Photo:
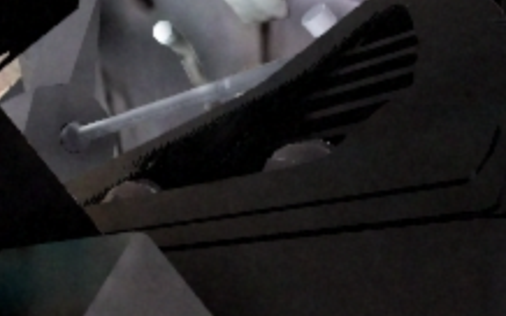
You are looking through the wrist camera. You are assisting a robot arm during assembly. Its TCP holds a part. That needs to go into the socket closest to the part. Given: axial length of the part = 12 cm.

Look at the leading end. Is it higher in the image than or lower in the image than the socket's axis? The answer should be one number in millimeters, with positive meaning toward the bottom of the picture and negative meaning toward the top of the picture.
0.1
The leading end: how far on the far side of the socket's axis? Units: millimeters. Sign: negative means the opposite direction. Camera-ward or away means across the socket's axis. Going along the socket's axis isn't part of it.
-0.6
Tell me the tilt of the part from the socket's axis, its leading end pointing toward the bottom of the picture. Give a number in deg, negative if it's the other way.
-1.1
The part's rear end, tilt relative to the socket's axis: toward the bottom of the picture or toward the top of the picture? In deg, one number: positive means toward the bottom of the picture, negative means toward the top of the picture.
1.1
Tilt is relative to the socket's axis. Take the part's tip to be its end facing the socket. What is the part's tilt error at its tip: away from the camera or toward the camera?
The tip is off by 5.6° away from the camera.
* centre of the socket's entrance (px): (72, 137)
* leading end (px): (72, 138)
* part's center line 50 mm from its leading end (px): (190, 97)
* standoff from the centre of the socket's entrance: 0.8 mm
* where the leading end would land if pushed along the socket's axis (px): (70, 139)
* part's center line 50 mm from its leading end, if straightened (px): (203, 88)
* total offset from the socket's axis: 0.6 mm
